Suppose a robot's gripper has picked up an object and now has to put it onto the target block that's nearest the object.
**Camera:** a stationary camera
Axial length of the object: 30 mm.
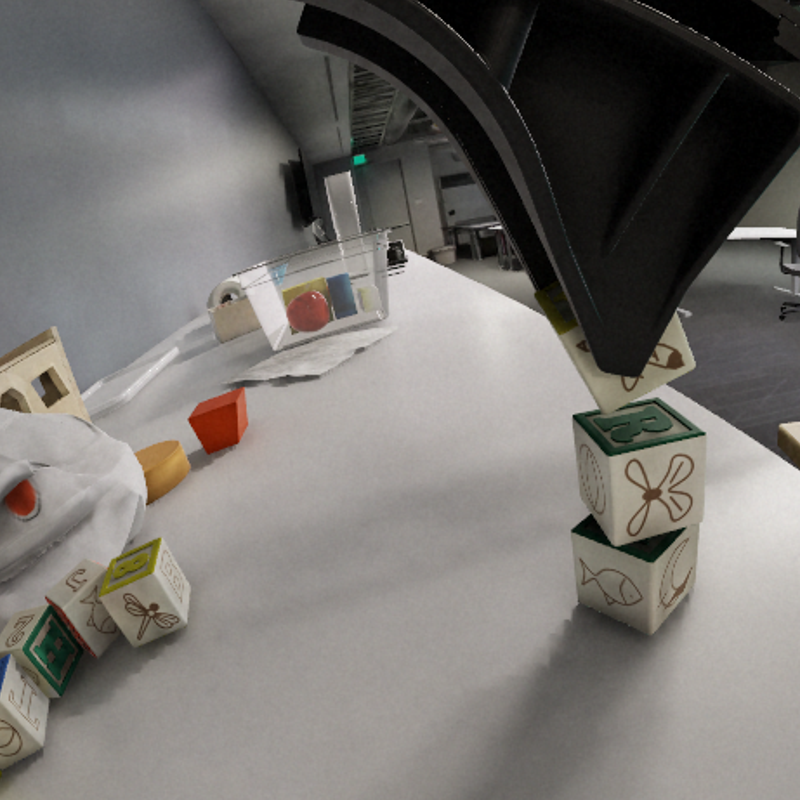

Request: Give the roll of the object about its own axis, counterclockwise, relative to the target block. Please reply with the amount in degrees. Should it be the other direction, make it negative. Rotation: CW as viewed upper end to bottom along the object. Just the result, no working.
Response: -6.0
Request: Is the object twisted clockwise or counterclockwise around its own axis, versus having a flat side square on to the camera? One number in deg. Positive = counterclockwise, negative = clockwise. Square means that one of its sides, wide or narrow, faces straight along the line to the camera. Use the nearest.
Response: 7.2
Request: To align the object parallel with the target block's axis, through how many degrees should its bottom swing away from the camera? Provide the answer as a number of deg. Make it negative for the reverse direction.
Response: -19.1
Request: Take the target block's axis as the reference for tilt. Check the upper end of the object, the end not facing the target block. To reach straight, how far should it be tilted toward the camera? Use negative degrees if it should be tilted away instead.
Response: -19.1°
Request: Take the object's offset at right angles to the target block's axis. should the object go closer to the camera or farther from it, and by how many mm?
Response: closer to the camera, 13.6 mm
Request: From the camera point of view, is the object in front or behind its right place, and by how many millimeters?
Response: Behind, 13.6 mm
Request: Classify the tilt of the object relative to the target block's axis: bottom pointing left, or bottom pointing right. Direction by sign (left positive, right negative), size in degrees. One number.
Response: -17.4
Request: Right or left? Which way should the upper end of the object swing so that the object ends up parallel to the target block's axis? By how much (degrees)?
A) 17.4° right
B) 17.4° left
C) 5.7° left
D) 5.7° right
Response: A
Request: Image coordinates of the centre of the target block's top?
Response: (636, 421)
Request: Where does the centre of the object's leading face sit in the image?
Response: (632, 367)
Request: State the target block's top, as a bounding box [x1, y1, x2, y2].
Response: [569, 395, 709, 455]
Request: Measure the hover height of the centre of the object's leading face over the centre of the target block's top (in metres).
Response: 0.0118 m
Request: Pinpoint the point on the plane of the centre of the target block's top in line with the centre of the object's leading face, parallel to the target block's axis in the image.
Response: (634, 403)
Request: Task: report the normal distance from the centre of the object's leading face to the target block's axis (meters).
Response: 0.0136 m
